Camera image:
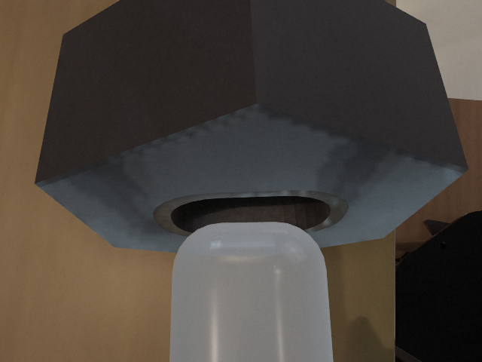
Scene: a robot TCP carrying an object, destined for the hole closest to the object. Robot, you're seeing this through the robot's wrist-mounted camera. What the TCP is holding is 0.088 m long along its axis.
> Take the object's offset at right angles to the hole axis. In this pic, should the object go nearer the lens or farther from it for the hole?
Nearer
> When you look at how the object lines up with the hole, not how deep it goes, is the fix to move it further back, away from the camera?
No
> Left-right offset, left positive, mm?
1 mm
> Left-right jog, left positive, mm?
-1 mm
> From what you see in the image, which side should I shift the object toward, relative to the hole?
The right
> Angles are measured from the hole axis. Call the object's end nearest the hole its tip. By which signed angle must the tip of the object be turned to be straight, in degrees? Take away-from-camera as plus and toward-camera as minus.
+8°
